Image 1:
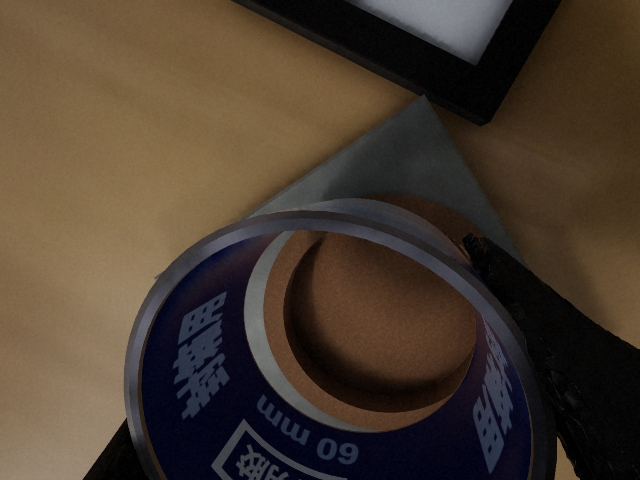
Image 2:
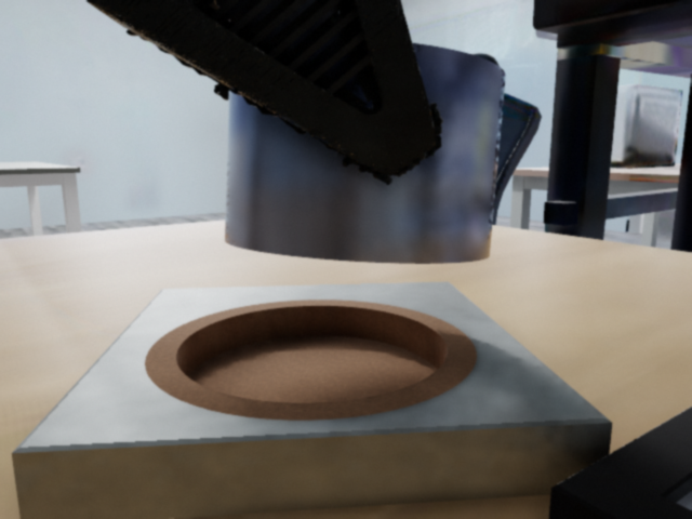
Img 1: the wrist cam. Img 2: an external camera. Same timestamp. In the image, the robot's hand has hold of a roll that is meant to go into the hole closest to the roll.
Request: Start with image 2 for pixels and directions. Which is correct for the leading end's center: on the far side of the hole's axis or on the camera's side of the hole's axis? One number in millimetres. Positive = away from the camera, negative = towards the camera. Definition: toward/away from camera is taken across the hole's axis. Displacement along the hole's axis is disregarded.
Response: 6
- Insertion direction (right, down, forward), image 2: [0.00, 0.98, 0.20]
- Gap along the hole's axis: 31 mm
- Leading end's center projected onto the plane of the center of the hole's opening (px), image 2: (356, 336)
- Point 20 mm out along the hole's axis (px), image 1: (385, 340)

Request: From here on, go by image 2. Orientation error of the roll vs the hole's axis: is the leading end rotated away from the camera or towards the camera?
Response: Towards

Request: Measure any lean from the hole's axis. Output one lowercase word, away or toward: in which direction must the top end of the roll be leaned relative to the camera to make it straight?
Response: toward
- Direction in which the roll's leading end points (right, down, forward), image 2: [-0.06, 0.99, 0.12]
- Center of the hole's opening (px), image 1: (384, 319)
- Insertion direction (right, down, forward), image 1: [0.14, -0.17, 0.98]
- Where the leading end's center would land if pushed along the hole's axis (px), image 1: (355, 295)
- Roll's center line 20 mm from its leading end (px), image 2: (360, 182)
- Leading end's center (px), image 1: (351, 325)
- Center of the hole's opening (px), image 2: (313, 342)

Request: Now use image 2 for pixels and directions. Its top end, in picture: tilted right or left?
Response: right
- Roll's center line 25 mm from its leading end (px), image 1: (337, 360)
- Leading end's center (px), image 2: (356, 245)

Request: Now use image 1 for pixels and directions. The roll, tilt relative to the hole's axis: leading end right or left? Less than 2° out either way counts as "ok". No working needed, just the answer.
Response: Right
